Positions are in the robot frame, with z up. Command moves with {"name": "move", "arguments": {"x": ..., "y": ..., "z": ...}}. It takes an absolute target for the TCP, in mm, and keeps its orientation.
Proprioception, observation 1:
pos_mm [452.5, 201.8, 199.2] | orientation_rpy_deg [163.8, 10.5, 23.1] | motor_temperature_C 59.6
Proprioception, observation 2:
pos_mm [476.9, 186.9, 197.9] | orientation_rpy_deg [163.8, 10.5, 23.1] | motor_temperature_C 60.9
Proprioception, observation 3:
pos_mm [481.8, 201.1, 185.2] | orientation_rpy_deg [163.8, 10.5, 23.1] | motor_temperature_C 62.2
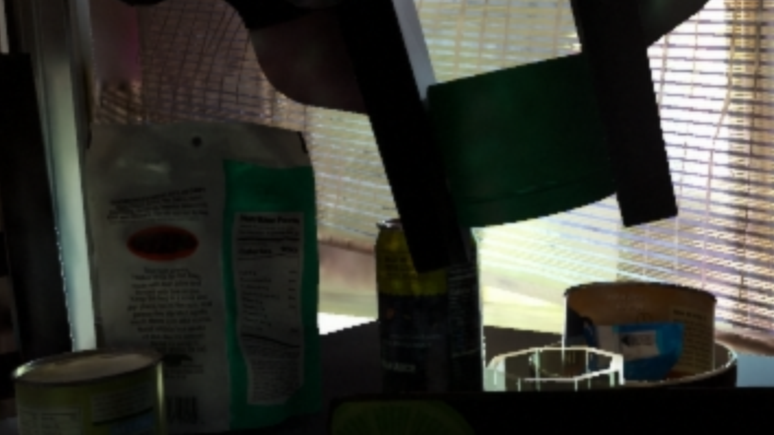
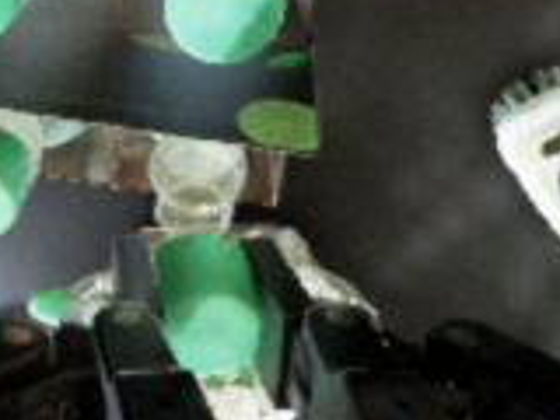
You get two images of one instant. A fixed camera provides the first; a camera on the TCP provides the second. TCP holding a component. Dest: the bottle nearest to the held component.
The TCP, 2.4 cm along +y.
{"name": "move", "arguments": {"x": 481.8, "y": 225.1, "z": 185.2}}
